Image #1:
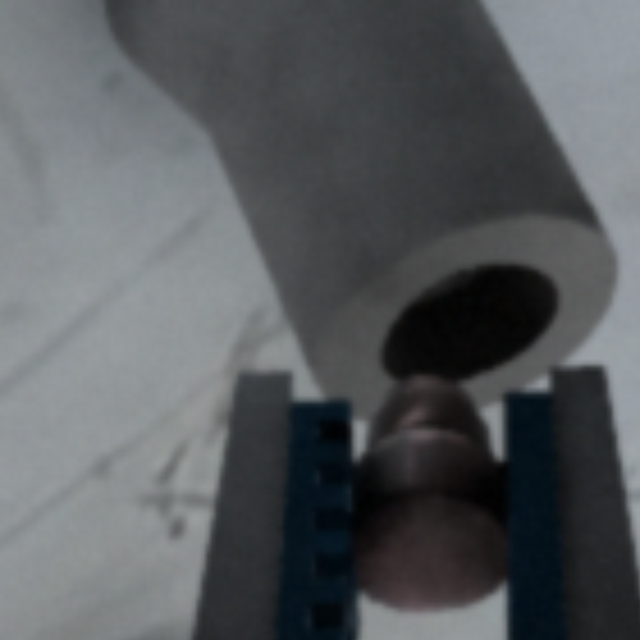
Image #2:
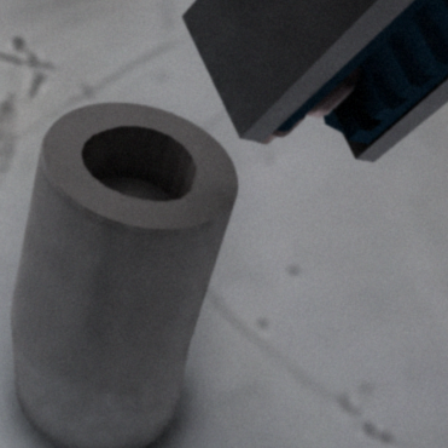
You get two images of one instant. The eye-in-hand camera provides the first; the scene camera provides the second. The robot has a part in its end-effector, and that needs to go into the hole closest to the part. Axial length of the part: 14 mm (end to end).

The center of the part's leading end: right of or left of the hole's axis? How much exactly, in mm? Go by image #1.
left, 5.4 mm

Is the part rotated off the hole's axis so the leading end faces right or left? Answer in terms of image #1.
right

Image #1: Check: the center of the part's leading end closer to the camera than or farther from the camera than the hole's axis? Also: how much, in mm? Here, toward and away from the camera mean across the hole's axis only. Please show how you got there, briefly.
Image #1: leading end at [427, 413], hole at [469, 325]
Image #2: leading end at [249, 119], hole at [141, 162]
Let g be the gap along the axis, d the offset away from image #1's camera, and s the offset to the right in image #1
s ≈ -5.4 mm
In image #1 it looks 4.2 mm out along the axis: 0.84 g + 0.54 d + 0.01 s = 4.2
In image #2 it looks 10.9 mm across the axis (right is positive): -0.8 d - 0.61 s = 10.9
Solving: g = 11.2 mm, d = -9.5 mm
Answer: closer, 9.5 mm

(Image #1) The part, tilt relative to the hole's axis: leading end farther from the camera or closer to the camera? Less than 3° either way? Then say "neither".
farther
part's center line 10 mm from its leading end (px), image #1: [426, 513]
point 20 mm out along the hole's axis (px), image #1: [573, 542]
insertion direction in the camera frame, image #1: [-0.37, -0.75, 0.54]
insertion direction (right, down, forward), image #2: [-0.24, 0.70, 0.68]
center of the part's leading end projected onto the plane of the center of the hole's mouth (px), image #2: [226, 192]
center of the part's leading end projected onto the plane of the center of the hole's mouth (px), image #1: [371, 292]

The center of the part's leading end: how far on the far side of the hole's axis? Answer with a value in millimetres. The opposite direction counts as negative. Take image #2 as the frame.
-1.0

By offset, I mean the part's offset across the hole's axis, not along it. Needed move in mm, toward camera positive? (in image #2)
-1.0 mm
